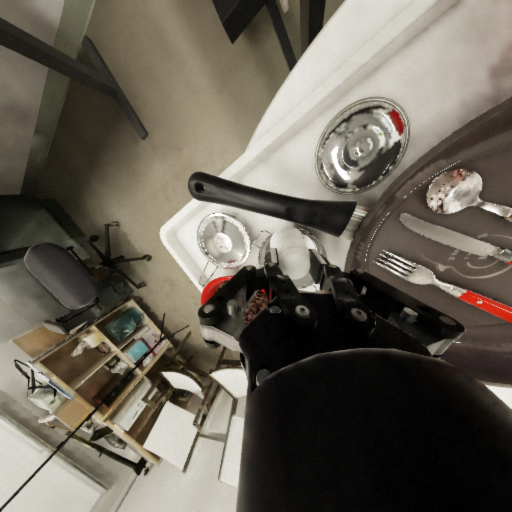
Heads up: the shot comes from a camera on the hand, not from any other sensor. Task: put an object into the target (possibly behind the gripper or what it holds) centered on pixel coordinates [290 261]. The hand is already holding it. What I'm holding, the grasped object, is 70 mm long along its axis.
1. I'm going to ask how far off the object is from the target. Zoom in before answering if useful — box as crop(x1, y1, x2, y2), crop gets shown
crop(190, 150, 390, 350)
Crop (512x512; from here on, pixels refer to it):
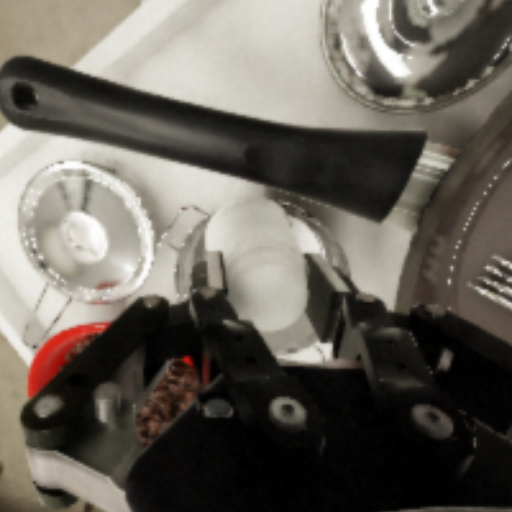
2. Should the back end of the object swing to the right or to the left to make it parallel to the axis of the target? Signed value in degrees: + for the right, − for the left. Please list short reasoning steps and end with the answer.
Leading end at (248, 237)
50 mm back along its center line: (262, 280)
If it were straight, that would be at (236, 276)
The difference has a component of 26.6 px to the right
At about 2.44 px/mm, that's 26.6 / 2.44 = 10.9 mm
Its back end leans asin(10.9 / 50) = 13° that way, so its leading end points to the left
So: -13
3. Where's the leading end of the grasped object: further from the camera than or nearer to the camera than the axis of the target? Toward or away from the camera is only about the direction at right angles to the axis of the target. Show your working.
Leading end at (248, 237), target at (256, 286)
Gap along the axis ≈ 6.6 mm
Pushed straight in, it lands at (249, 234)
Its miss has a component of 49.4 px nearer to the camera
Scale that way ≈ 1.64 px/mm
Offset = 49.4 / 1.64 = 30.1 mm
So: Nearer
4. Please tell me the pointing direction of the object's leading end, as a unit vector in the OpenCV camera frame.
[0.07, -0.43, 0.90]
